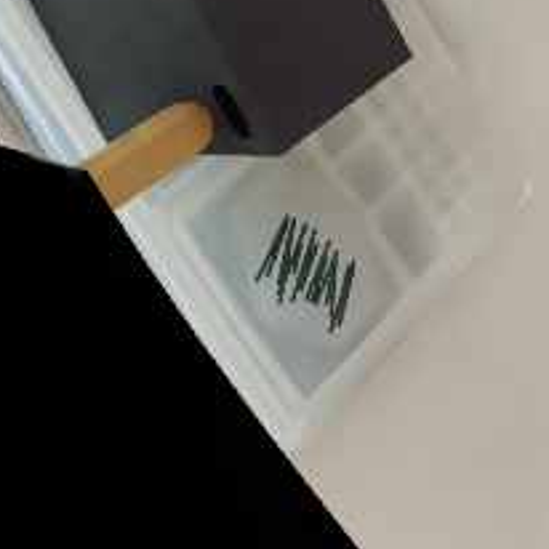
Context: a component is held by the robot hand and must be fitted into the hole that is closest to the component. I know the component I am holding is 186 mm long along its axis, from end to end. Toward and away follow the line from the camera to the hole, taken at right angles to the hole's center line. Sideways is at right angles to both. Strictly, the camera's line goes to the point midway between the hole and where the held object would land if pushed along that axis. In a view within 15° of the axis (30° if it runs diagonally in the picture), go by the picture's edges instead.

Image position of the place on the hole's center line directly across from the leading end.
[219, 120]
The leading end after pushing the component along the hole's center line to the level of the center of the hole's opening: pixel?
[218, 106]
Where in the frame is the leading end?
[206, 114]
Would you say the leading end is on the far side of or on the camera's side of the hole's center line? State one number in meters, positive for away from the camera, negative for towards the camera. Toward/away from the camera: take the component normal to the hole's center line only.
0.0026
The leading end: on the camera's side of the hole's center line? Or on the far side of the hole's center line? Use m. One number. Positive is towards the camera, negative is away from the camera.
-0.0026
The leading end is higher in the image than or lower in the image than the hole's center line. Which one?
higher
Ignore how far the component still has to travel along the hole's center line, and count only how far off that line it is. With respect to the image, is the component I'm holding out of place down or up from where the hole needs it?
up
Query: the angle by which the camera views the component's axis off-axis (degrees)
60.2
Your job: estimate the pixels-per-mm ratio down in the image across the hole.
5.6
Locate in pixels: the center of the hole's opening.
[231, 111]
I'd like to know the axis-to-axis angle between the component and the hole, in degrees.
1.6
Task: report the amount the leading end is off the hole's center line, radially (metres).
0.0034
